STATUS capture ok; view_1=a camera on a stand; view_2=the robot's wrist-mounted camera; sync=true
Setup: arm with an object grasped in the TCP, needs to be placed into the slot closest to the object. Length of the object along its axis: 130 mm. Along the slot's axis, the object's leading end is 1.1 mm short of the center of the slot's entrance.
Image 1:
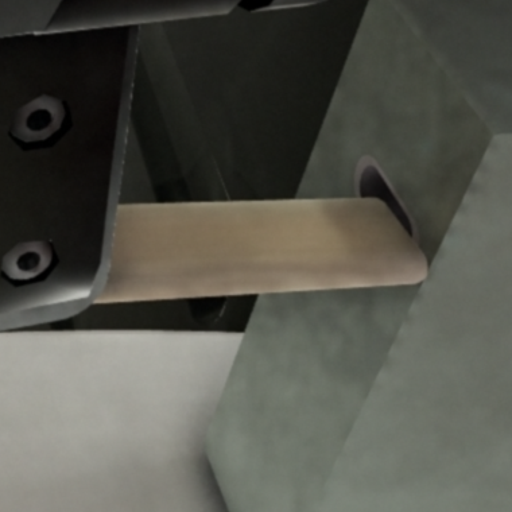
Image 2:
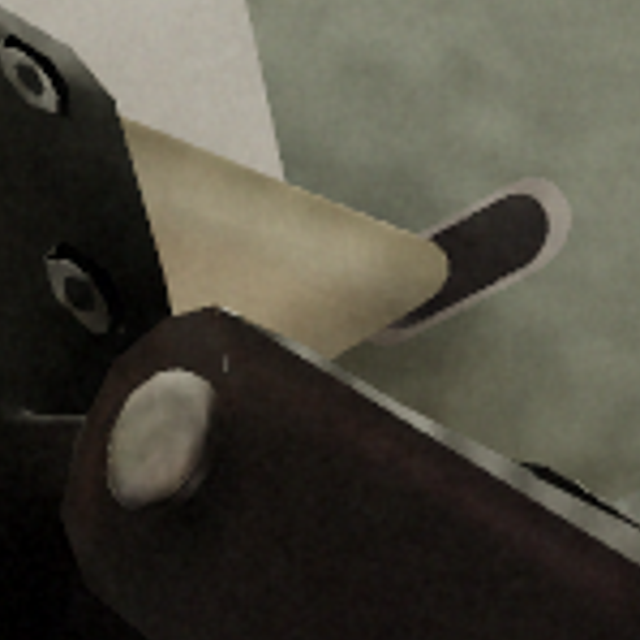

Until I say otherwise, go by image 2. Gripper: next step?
Tilt the object's tail end 8° toward the top of the picture, pivoting on its leading end. Move the object 5.8 mm toward the top of the picture and 3.1 mm to the near side. Then push it straight in.
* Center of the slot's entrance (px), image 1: (384, 210)
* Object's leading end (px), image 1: (400, 239)
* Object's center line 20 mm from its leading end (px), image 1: (269, 244)
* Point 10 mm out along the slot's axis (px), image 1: (316, 212)
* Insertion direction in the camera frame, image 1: [0.93, -0.02, 0.37]
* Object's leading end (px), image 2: (377, 306)
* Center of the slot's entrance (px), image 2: (458, 261)
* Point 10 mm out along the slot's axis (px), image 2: (384, 208)
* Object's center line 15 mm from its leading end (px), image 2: (246, 258)
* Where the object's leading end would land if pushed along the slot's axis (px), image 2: (385, 311)
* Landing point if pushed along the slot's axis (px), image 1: (408, 239)
